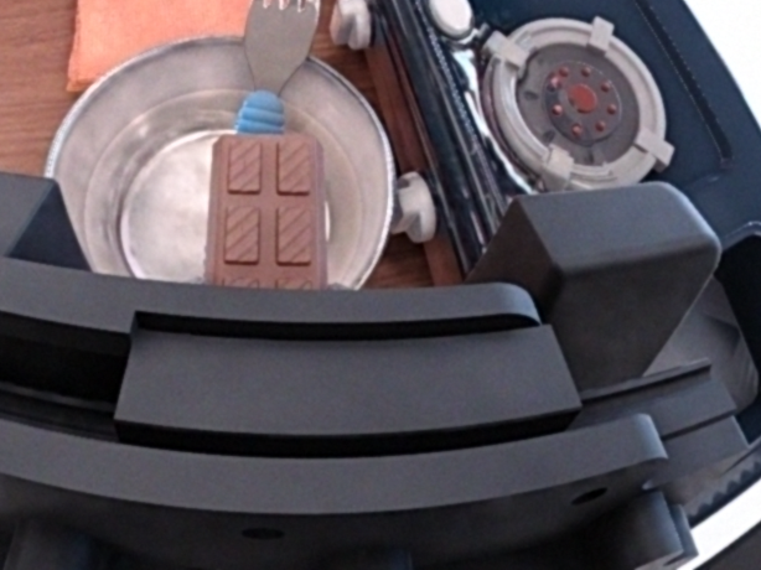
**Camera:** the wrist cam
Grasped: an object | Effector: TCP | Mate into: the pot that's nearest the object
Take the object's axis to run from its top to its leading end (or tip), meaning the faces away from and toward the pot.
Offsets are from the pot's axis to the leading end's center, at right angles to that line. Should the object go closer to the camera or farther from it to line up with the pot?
Farther
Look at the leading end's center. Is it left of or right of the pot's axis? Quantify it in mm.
13 mm right
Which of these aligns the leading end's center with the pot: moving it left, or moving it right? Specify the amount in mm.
13 mm left
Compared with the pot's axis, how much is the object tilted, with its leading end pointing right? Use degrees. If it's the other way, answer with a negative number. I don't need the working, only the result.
-1
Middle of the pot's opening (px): (216, 175)
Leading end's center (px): (266, 246)
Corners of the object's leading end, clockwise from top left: (212, 142), (322, 145), (328, 359), (199, 357)
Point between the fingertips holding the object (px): (262, 293)
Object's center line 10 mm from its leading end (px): (267, 236)
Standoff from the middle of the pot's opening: 13 mm
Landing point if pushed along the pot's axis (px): (266, 258)
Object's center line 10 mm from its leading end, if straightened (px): (266, 236)
